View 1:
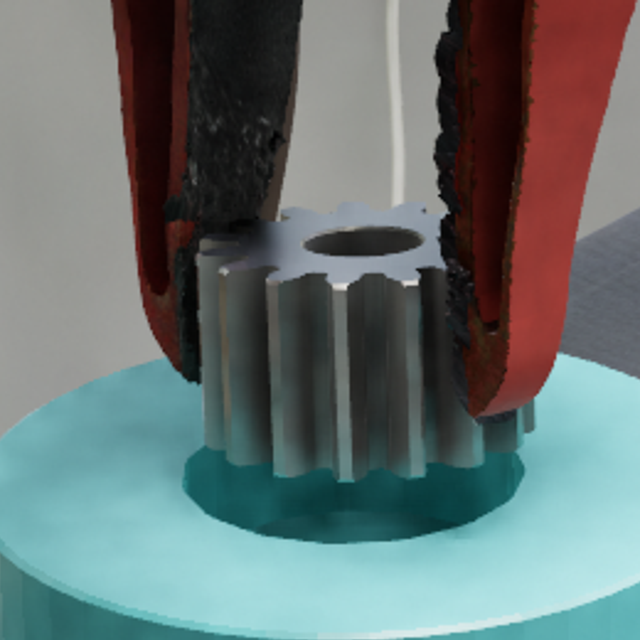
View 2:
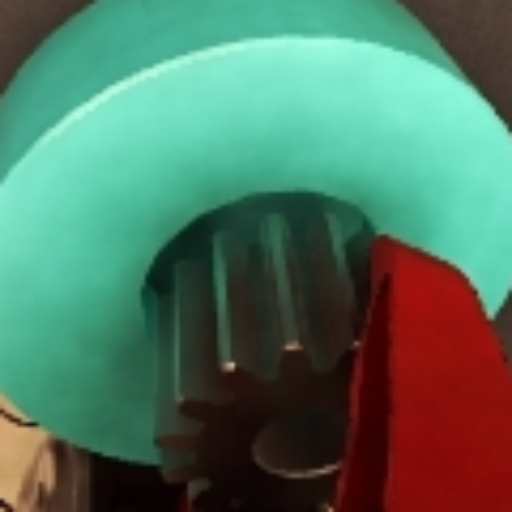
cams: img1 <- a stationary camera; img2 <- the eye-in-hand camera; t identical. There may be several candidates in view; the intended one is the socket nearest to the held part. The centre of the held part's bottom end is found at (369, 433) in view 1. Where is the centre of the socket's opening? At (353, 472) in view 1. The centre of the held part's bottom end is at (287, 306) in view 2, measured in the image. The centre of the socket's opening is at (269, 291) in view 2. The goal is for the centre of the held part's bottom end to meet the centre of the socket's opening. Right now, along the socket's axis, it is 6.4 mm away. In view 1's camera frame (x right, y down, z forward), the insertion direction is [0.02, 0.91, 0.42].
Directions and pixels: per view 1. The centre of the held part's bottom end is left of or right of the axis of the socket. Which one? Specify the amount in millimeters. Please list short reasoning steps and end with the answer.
Leading end at (369, 433), socket at (353, 472)
Gap along the axis ≈ 6.4 mm
Pushed straight in, it lands at (370, 479)
Its miss has a component of 17.2 px right
Scale that way ≈ 7.78 px/mm
Offset = 17.2 / 7.78 = 2.2 mm
Answer: Right, 2.2 mm

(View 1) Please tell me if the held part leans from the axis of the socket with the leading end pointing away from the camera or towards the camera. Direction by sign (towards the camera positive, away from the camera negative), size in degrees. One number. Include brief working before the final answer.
If it were straight, the held part would be seen about 67° from end-on
It's seen about 73° from end-on
Its back end leans 73 - 67 = 6° away from the camera, so its leading end points towards the camera
Answer: 6

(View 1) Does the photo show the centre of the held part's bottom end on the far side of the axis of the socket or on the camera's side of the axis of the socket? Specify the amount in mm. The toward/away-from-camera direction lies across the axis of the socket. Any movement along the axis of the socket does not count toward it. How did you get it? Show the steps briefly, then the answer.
View 1: leading end at (369, 433), socket at (353, 472)
View 2: leading end at (287, 306), socket at (269, 291)
Let g be the gap along the axis, d the offset away from view 1's camera, and s the offset to the right in view 1
s ≈ 2.2 mm
In view 1 it looks 5.0 mm out along the axis: 0.92 g + 0.4 d = 5.0
In view 2 it looks 2.2 mm across the axis (right is positive): -1.0 d + 0.03 s = 2.2
Solving: g = 6.4 mm, d = -2.1 mm
Answer: Camera's side, 2.1 mm

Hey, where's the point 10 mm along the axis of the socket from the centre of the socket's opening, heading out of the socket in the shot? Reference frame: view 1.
(351, 401)

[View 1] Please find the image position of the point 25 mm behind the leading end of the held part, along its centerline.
(363, 243)

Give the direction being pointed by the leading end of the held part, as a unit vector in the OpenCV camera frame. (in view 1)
[0.03, 0.95, 0.31]

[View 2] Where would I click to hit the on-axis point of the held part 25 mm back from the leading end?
(308, 441)

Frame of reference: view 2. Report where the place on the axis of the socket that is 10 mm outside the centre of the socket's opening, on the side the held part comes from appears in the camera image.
(281, 335)

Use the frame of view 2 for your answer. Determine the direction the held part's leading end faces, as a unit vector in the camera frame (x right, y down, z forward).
[-0.13, -0.58, 0.81]

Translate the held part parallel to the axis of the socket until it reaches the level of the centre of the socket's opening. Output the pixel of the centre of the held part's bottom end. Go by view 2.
(279, 279)

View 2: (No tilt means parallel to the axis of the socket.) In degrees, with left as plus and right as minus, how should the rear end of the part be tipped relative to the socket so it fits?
-7°
